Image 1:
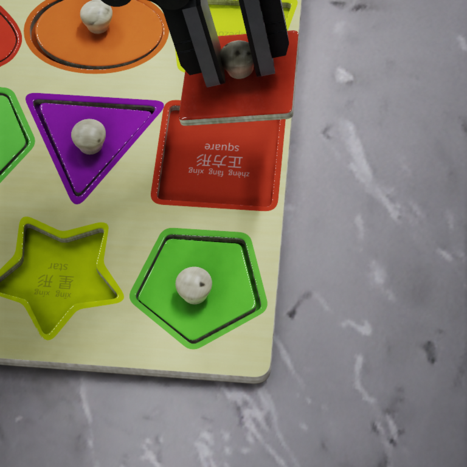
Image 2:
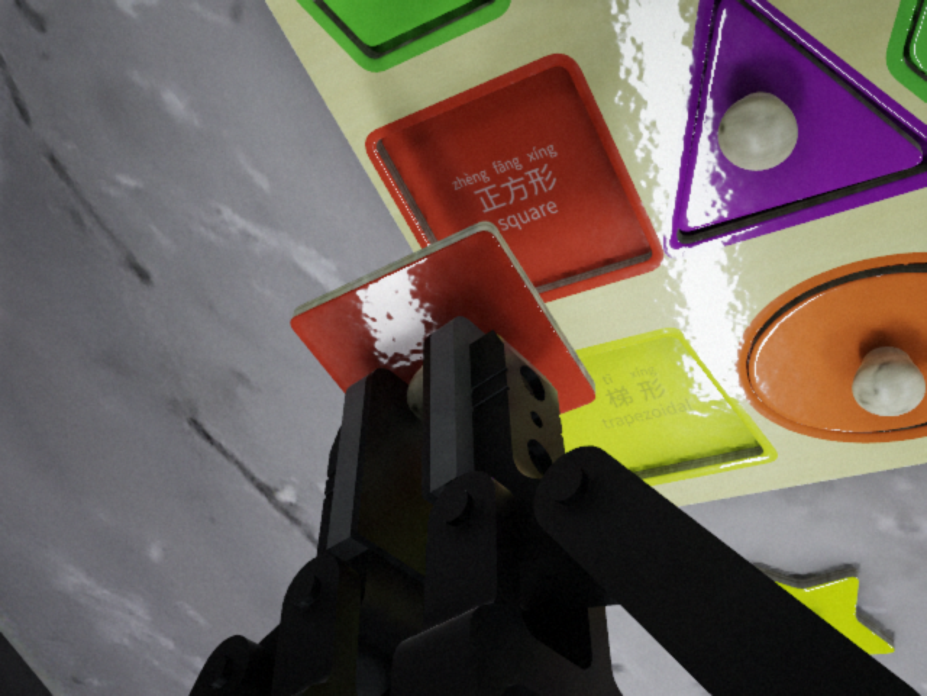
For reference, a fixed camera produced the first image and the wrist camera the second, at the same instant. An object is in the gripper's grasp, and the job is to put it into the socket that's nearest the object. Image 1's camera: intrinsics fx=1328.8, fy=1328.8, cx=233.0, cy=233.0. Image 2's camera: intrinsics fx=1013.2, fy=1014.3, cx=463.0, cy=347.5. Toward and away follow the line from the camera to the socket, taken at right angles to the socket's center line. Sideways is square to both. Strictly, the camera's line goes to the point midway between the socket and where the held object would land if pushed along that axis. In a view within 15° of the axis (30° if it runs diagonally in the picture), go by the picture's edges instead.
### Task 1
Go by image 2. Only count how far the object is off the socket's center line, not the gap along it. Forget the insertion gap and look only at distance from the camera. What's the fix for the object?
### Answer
Move it toward the camera.
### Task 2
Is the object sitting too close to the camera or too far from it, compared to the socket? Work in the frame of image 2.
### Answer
Too far
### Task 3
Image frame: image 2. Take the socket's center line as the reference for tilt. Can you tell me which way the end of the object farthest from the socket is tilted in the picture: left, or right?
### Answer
Right
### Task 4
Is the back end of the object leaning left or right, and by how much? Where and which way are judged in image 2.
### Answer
Right, 11.5°
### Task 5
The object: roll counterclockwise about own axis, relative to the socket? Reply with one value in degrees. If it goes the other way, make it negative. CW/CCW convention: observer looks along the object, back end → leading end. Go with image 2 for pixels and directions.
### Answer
+1.3
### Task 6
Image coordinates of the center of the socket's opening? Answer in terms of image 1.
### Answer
(219, 154)
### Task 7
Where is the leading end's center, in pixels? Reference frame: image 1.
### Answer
(241, 80)
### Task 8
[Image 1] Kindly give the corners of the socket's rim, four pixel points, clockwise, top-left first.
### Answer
(169, 104), (281, 110), (271, 207), (155, 199)
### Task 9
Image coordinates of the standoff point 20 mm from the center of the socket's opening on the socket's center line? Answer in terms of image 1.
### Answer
(217, 125)
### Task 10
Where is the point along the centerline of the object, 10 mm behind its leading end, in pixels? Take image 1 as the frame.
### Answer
(235, 61)
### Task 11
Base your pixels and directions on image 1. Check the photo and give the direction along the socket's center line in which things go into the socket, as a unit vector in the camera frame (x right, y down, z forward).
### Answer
[0.03, 0.50, 0.87]
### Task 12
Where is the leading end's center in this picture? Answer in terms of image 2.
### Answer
(446, 349)
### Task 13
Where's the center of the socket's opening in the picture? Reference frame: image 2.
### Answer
(512, 200)
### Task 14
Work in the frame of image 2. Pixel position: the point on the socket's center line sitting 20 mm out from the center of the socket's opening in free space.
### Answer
(487, 250)
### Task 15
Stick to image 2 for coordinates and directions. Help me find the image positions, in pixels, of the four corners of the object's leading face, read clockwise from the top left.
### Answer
(288, 310), (490, 216), (599, 388), (410, 459)
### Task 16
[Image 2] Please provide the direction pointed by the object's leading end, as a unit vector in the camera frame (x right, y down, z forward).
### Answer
[0.07, -0.61, 0.79]
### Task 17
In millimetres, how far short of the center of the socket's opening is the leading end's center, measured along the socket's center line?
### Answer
36.6 mm
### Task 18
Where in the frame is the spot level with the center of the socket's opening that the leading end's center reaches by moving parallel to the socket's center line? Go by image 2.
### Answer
(496, 249)
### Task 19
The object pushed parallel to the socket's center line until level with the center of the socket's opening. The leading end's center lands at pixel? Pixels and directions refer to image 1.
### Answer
(243, 136)
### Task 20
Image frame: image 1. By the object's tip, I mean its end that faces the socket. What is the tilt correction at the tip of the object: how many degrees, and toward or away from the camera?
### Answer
8.1° away from the camera
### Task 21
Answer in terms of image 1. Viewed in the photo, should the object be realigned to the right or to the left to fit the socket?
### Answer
Left
